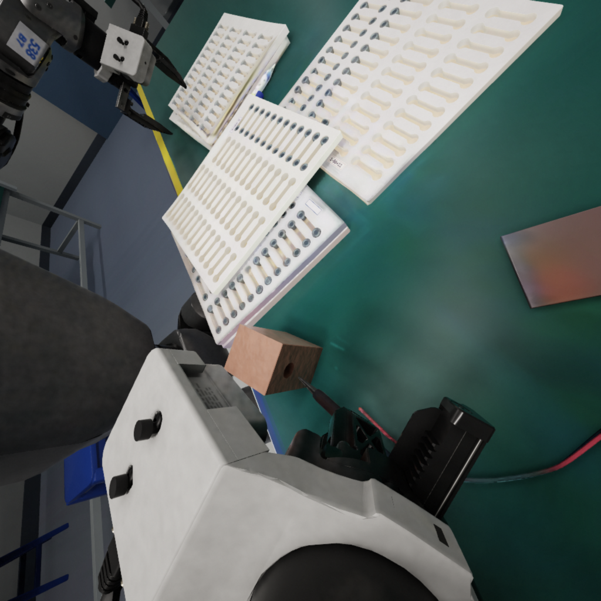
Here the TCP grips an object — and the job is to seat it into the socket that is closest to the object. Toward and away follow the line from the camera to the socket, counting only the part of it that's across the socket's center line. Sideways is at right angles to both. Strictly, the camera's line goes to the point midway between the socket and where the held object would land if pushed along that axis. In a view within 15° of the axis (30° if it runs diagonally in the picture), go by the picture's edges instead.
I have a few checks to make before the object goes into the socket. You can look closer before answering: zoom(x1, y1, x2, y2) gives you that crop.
zoom(250, 320, 350, 420)
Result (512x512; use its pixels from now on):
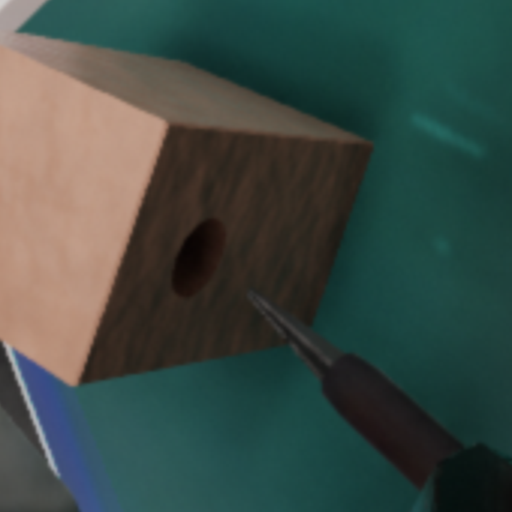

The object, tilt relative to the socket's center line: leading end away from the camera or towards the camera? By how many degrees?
away, 11 deg

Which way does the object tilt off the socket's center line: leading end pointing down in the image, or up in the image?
up

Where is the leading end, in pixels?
(249, 290)

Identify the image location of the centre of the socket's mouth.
(199, 257)

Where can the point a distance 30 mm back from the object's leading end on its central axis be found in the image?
(372, 404)

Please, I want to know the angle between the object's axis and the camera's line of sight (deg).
54 deg

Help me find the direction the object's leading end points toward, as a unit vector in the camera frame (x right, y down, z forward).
[-0.61, -0.33, 0.72]

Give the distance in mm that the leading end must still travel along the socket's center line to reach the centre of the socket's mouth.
10.2 mm

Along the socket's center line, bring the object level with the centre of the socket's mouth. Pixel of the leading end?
(201, 265)

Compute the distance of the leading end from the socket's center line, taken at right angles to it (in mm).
2.0 mm
